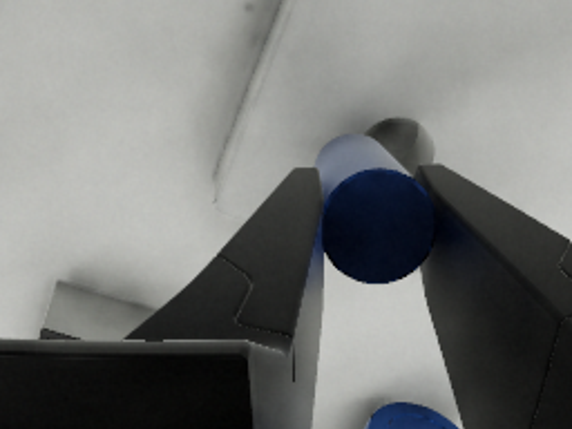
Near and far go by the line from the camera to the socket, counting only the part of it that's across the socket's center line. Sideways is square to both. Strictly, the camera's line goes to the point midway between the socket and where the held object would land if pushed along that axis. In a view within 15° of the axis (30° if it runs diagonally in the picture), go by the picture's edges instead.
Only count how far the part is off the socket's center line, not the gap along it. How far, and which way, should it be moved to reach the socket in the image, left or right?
9.4 mm right
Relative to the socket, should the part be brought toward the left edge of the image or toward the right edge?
It should be brought toward the right edge.
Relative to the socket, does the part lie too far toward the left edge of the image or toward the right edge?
It lies too far toward the left edge.
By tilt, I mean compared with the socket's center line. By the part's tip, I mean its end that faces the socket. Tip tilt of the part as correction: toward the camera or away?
As correction, the tip should be tilted 18° toward the camera.
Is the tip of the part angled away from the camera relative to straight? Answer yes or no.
yes
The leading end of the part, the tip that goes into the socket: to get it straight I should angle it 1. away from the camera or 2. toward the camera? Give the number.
2
